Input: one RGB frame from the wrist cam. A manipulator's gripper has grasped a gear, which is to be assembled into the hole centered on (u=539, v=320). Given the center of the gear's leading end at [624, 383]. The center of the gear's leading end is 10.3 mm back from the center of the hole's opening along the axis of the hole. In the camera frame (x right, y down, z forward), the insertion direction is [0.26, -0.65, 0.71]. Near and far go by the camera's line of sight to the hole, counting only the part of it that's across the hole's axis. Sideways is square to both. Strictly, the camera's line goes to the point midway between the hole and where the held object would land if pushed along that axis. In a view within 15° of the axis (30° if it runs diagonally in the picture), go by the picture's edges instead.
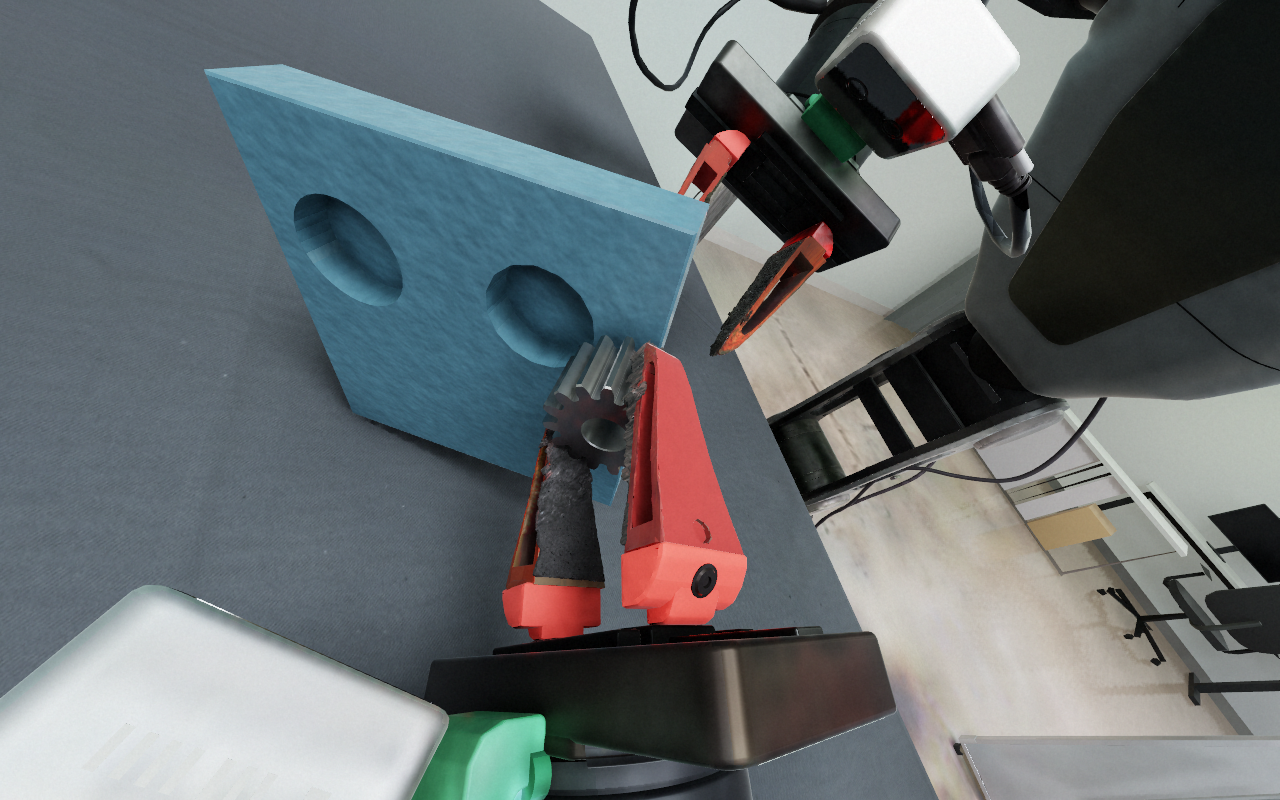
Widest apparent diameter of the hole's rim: 122 px
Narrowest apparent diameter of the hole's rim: 86 px
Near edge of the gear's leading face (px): [655, 346]
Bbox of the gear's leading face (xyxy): [568, 334, 683, 423]
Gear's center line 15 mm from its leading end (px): [613, 412]
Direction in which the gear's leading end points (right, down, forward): [0.22, -0.68, 0.70]
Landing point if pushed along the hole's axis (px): [632, 366]
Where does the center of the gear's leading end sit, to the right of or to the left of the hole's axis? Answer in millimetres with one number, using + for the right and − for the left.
+38.0
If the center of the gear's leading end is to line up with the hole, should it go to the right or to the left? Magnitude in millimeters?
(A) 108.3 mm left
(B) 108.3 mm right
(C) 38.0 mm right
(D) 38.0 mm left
D
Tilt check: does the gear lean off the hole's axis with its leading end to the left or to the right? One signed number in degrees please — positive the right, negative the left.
-2.8
